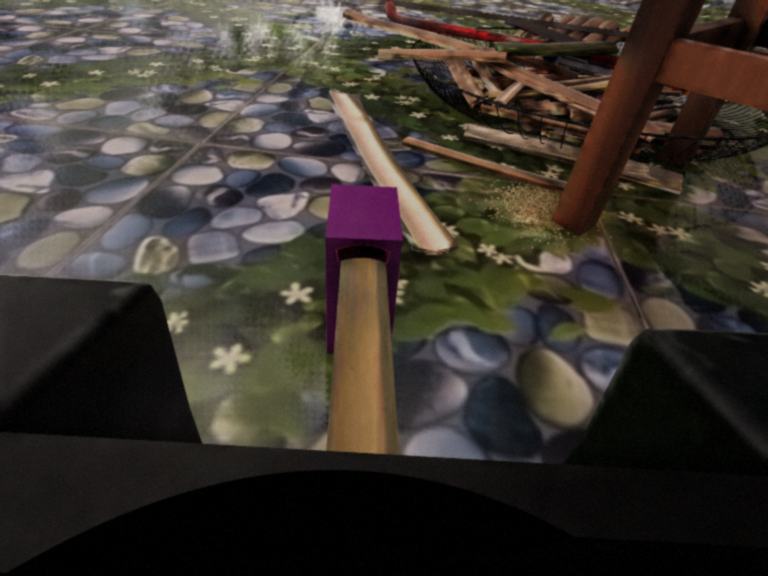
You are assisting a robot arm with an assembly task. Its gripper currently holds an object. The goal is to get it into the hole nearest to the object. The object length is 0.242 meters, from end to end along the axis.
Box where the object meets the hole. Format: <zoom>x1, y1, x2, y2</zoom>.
<zoom>250, 220, 440, 410</zoom>
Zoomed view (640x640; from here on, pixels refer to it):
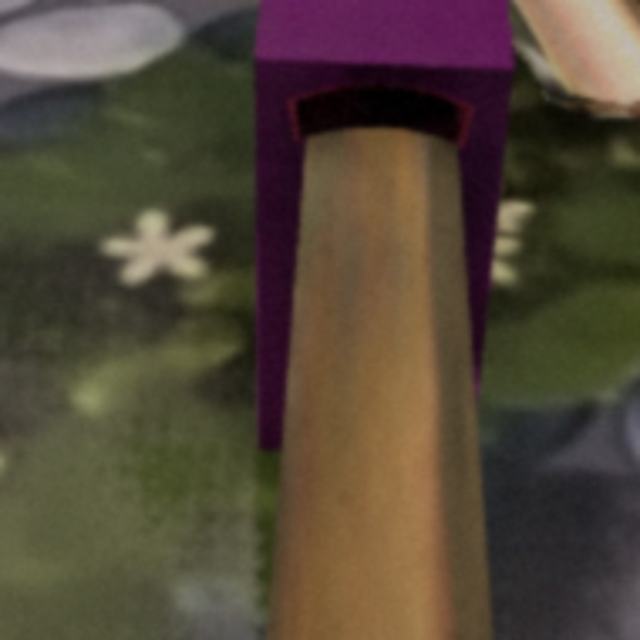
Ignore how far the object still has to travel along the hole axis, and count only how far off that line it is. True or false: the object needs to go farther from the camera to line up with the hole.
False
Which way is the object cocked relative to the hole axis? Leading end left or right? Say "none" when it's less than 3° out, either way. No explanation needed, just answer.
none
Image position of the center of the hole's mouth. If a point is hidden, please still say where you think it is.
(381, 113)
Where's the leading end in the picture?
(382, 147)
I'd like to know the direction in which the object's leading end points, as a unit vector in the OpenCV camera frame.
[-0.03, -0.56, 0.83]
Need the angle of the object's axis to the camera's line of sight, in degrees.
31
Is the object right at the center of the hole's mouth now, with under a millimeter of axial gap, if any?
no
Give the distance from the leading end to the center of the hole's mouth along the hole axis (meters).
0.0046
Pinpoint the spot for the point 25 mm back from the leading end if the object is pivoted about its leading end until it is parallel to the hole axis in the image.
(381, 256)
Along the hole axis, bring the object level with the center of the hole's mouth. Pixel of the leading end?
(382, 129)
